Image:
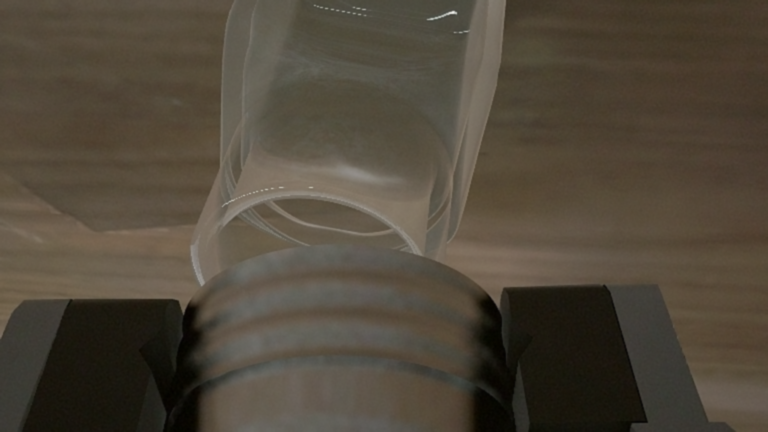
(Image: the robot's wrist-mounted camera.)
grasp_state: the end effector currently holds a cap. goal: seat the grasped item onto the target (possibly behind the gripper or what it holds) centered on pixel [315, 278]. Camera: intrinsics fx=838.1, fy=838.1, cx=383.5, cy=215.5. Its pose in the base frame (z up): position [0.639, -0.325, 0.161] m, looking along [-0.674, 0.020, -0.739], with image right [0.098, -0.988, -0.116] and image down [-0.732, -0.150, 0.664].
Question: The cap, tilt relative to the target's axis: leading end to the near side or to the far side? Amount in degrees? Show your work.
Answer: If it were straight, the cap would be seen about 51° from end-on
It's seen about 59° from end-on
Its rear end leans 59 - 51 = 8° to the far side, so its leading end points to the near side
Answer: near side, 8°
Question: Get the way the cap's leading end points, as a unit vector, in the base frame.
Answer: [0.14, 0.14, -0.98]
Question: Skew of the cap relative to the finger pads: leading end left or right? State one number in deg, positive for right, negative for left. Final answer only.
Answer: 1
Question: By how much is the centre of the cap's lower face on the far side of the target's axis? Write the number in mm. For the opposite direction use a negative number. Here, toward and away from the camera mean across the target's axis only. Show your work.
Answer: Leading end at [344, 340], target at [315, 278]
Gap along the axis ≈ 12.6 mm
Pushed straight on, it lands at [360, 255]
Its miss has a component of 31.9 px to the near side
Scale that way ≈ 5.97 px/mm
Offset = 31.9 / 5.97 = 5.3 mm
Answer: -5.3
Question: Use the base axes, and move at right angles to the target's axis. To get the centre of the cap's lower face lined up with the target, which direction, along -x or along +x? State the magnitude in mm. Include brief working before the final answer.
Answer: Move right ≈ -4.6 mm, along [-0.09, -1.00, 0.00]
Move to the far side ≈ 5.3 mm, along [-1.00, 0.09, 0.00]
x: -4.6 × -0.09 + 5.3 × -1.0 = -4.9 mm
Answer: -x, 4.9 mm
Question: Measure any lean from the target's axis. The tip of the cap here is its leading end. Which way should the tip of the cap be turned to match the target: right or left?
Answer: Right
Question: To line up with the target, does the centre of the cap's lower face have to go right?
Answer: no
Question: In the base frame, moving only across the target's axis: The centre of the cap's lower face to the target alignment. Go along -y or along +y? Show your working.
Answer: Move right ≈ -4.6 mm, along [-0.09, -1.00, 0.00]
Move to the far side ≈ 5.3 mm, along [-1.00, 0.09, 0.00]
y: -4.6 × -1.0 + 5.3 × 0.09 = 5.1 mm
Answer: +y
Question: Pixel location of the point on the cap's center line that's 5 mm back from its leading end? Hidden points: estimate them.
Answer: [342, 384]
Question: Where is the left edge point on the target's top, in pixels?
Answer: [187, 250]
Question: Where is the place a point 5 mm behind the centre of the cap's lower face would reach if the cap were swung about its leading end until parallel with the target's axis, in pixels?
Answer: [336, 380]
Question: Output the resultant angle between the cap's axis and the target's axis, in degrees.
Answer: 11°
